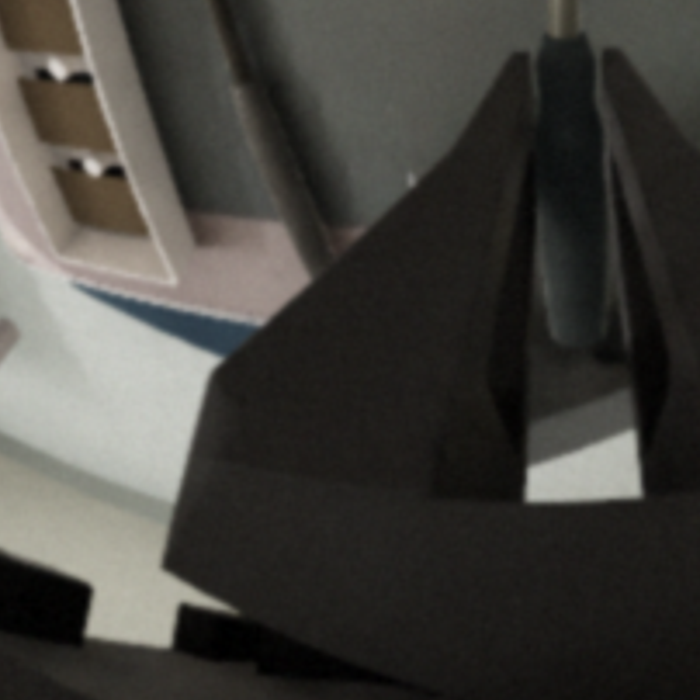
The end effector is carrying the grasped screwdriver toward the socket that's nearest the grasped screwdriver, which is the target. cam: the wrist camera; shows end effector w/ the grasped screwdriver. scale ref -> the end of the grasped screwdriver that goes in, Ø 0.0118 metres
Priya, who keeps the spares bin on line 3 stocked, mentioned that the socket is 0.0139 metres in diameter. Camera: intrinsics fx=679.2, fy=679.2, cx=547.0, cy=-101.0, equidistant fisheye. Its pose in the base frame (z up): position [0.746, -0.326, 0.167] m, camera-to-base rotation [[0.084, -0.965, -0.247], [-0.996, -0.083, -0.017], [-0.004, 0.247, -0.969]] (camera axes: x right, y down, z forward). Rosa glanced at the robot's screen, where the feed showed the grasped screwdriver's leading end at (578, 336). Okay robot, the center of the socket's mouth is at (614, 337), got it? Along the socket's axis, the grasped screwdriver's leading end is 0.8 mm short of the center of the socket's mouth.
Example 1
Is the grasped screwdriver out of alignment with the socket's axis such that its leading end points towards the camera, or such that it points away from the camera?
towards
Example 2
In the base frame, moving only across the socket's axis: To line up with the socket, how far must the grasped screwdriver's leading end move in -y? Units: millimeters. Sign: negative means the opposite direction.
6.9
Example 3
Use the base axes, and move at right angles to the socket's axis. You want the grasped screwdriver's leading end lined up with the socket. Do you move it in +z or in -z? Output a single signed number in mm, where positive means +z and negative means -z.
0.1
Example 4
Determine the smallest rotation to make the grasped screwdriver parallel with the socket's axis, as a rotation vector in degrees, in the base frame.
[1, -9, 0]
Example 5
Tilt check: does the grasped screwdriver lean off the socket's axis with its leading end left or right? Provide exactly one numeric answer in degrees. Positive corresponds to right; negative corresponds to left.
0
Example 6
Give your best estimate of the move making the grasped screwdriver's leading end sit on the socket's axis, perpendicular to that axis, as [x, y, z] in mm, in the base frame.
[0.9, -6.9, 0.1]
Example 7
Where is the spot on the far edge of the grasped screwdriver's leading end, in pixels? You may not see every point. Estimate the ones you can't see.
(579, 321)
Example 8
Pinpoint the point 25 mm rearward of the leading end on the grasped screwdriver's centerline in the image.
(575, 237)
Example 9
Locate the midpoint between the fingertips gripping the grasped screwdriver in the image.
(566, 76)
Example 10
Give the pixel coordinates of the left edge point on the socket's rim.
(578, 338)
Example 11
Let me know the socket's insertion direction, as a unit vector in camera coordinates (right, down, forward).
[0.05, 0.97, 0.25]
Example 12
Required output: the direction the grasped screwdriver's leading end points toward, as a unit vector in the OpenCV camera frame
[0.05, 0.99, 0.10]
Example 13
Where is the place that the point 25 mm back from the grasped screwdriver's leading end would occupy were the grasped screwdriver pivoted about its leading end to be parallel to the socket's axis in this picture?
(575, 250)
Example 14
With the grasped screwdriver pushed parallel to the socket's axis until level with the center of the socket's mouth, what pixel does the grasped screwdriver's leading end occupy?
(578, 339)
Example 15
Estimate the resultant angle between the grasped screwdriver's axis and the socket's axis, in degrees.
9
